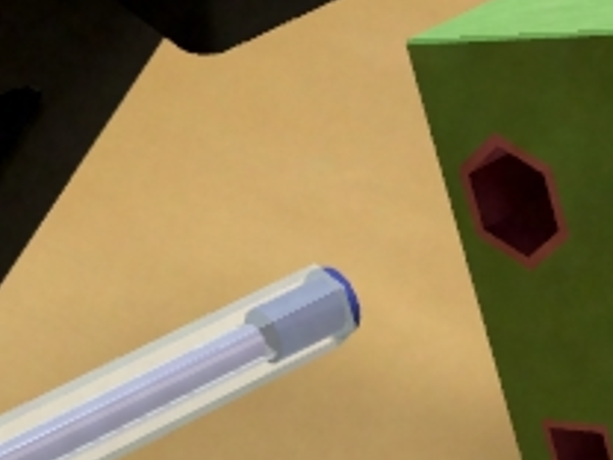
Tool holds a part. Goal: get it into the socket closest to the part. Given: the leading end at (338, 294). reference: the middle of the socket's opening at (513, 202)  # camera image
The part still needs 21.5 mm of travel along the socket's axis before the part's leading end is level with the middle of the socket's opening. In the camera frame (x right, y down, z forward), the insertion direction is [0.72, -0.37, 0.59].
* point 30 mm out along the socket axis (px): (284, 324)
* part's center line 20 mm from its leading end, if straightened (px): (174, 382)
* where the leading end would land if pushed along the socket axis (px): (498, 208)
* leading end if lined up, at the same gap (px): (352, 288)

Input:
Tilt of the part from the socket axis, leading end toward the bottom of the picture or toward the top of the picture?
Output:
down

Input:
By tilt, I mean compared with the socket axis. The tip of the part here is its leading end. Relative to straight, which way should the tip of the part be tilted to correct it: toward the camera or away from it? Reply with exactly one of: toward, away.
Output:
away

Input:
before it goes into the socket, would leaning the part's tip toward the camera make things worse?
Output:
yes

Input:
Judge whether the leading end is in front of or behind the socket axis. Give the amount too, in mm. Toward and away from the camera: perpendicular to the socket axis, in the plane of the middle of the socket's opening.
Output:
2.3 mm behind

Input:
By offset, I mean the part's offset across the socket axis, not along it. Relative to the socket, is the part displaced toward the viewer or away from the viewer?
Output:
Away from the viewer
